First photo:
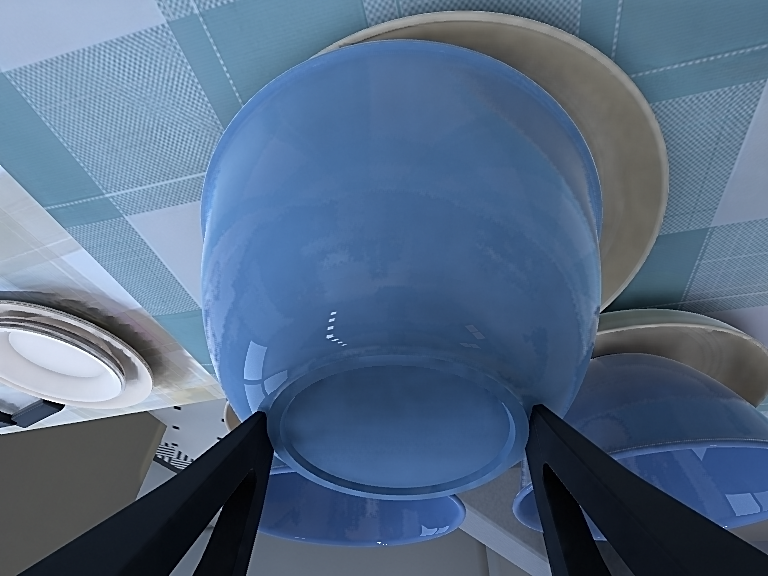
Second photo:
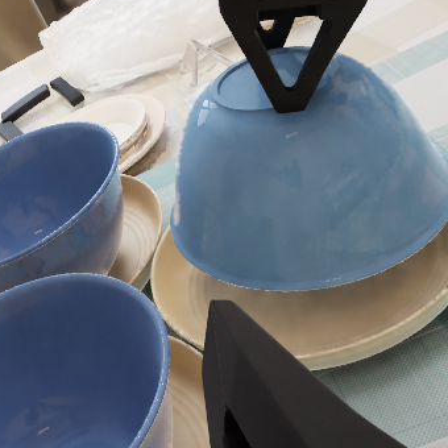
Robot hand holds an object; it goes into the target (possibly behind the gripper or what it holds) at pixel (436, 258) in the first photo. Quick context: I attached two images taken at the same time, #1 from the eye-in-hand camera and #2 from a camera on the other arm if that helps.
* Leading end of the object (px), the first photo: (397, 261)
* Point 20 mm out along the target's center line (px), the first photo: (439, 288)
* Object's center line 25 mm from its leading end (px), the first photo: (397, 297)
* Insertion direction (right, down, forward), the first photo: [0.03, -0.71, 0.71]
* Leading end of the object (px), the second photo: (304, 197)
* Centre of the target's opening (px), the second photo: (300, 233)
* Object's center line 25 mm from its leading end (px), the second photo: (295, 164)
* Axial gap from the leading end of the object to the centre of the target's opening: 11.7 mm
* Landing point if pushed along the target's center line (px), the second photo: (310, 211)
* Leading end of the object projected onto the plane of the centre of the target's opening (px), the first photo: (397, 245)

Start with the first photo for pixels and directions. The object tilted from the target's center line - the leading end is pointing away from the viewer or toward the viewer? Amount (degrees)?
6° away

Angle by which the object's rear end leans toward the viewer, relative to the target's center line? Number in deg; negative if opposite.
6

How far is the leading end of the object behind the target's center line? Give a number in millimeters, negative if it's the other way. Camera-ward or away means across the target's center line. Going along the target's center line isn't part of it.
-9.7
